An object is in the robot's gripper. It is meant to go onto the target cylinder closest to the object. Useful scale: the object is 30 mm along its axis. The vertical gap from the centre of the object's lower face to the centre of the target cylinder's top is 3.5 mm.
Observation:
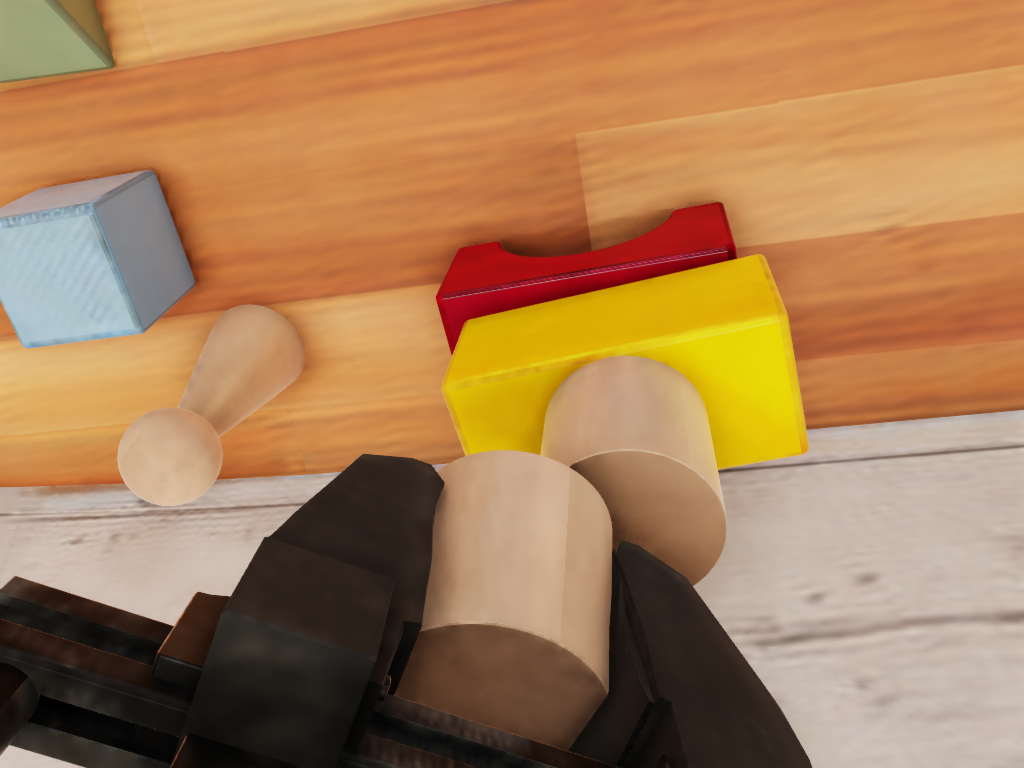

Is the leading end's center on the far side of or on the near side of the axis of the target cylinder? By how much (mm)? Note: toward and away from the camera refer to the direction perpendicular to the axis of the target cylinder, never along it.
1.5 mm to the near side
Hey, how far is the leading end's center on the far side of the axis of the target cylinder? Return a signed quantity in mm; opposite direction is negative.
-1.5
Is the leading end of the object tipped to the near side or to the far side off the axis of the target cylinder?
Near side
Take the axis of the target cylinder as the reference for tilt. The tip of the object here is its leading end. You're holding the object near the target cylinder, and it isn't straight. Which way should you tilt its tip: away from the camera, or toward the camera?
away
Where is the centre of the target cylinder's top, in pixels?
(628, 531)
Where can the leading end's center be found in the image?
(511, 527)
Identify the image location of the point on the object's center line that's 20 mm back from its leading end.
(496, 637)
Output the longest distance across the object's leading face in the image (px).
200
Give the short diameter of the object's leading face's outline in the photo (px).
145
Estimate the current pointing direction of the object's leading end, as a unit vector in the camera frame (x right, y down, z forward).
[0.10, -0.56, 0.82]
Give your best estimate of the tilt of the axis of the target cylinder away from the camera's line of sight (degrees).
38
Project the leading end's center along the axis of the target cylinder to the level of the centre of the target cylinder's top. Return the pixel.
(514, 512)
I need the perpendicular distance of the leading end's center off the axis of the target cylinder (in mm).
17.0
